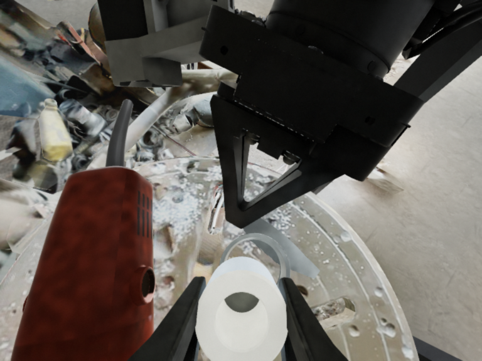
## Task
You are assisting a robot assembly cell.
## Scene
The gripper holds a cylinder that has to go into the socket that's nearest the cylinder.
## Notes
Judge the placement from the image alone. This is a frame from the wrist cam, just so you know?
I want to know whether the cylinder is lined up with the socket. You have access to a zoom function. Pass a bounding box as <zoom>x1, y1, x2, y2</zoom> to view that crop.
<zoom>160, 131, 390, 361</zoom>
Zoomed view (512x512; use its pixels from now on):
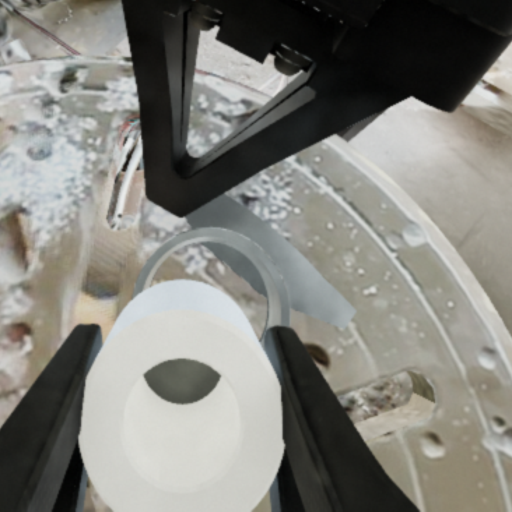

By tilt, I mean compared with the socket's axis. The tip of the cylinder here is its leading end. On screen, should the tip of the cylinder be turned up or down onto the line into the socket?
down

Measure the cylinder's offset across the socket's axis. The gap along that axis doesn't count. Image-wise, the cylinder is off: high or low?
Low

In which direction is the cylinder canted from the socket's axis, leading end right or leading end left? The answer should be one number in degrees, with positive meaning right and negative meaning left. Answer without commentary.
-1

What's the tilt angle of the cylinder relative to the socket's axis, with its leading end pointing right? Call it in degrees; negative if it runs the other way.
-1
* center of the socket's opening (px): (210, 309)
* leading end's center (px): (182, 356)
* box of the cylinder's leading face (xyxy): [108, 279, 256, 438]
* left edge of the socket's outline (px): (139, 309)
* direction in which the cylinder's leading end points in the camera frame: [0.01, 0.18, 0.98]
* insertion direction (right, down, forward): [0.02, 0.33, 0.94]

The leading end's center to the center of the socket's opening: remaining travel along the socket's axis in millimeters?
Unclear when looking along the axis: about 3 to 16 mm. A look from the side would help.
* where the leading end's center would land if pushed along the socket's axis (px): (182, 353)
